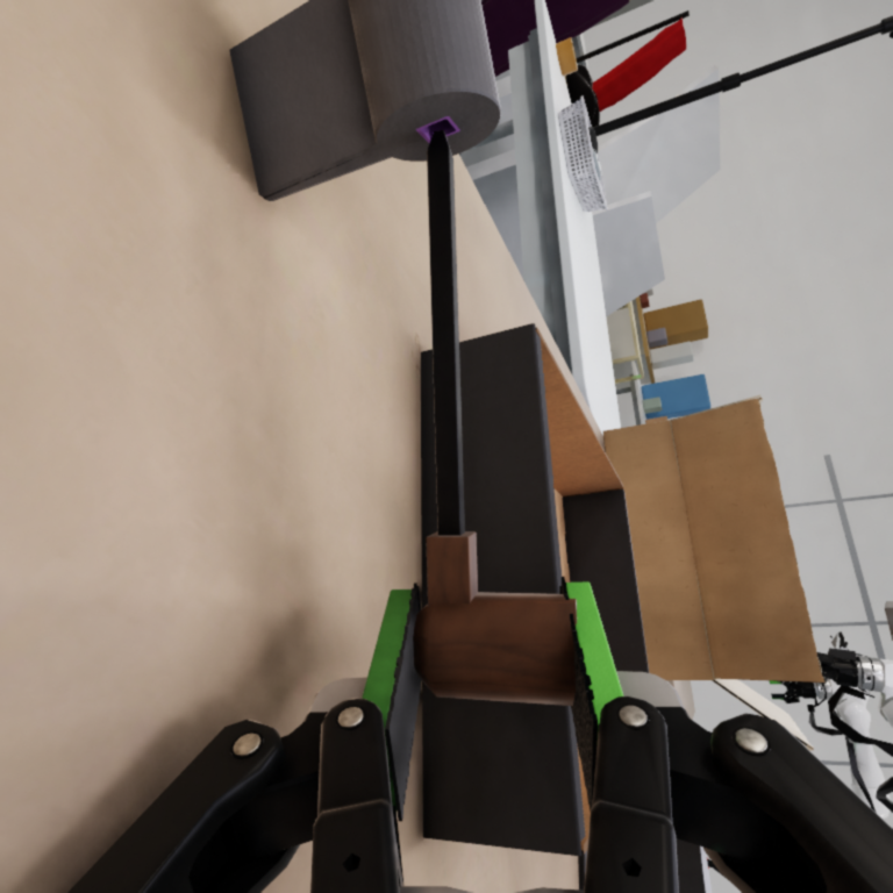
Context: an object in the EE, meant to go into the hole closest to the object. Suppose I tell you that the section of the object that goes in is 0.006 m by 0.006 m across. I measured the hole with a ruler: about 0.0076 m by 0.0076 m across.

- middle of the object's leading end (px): [439, 132]
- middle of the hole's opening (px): [438, 130]
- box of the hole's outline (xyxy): [419, 118, 456, 140]
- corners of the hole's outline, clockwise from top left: [419, 129], [446, 118], [456, 130], [431, 140]
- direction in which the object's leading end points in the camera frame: [-0.03, -1.00, 0.03]
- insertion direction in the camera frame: [-0.19, -0.98, -0.04]
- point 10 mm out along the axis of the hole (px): [445, 168]
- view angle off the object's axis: 59°
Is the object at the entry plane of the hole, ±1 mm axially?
yes
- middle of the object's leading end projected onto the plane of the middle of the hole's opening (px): [439, 130]
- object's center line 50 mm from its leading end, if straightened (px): [475, 319]
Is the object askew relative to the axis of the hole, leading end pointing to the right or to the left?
right
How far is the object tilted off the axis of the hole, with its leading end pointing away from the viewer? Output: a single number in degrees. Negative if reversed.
+5
